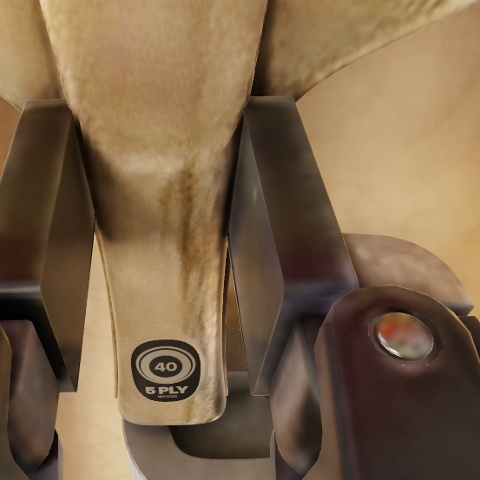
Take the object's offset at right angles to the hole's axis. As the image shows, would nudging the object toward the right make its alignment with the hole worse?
No
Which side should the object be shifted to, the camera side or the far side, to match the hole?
The camera side, 4.0 mm.
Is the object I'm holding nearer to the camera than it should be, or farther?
It's farther than it should be.
